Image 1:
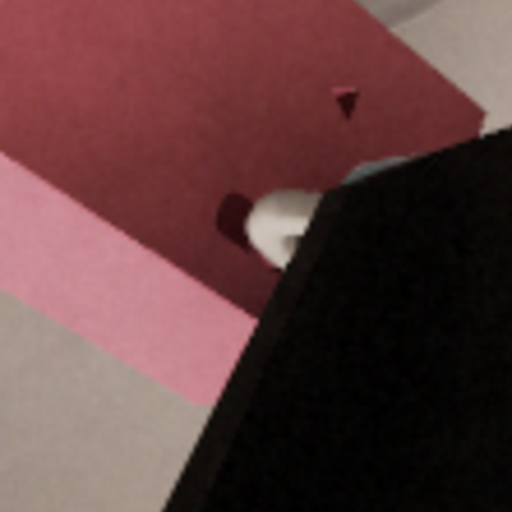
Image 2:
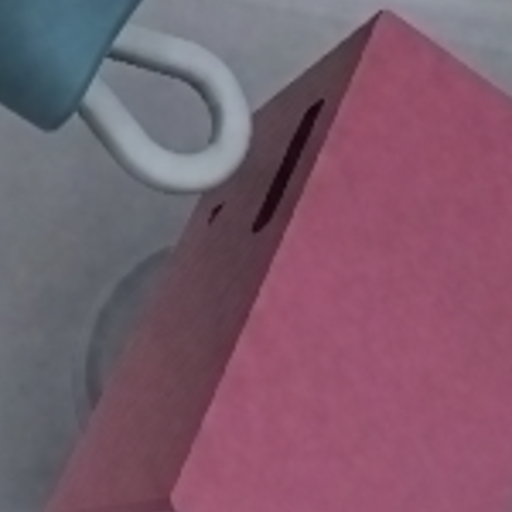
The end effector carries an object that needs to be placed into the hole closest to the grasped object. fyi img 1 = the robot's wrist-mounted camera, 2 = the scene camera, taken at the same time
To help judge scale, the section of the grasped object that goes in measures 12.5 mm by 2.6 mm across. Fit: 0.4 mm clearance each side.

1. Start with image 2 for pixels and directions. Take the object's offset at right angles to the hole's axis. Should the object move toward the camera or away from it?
away
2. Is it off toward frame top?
No
